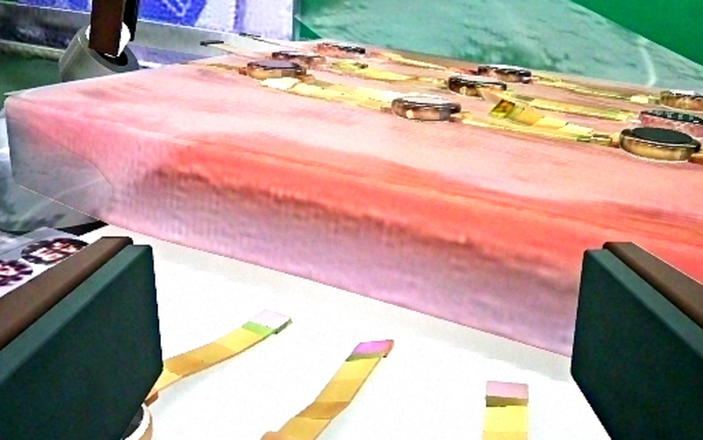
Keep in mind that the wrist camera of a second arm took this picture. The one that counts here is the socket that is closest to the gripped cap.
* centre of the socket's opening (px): [109, 50]
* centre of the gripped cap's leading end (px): [103, 42]
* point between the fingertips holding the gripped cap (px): [112, 41]
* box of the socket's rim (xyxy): [90, 35, 128, 65]
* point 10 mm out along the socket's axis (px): [116, 41]
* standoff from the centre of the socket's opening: 0.002 m
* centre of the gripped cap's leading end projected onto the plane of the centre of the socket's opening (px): [101, 44]
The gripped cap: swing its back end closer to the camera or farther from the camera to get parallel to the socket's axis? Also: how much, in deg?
closer, 1°
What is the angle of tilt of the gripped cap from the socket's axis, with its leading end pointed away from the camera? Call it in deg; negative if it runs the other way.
-1
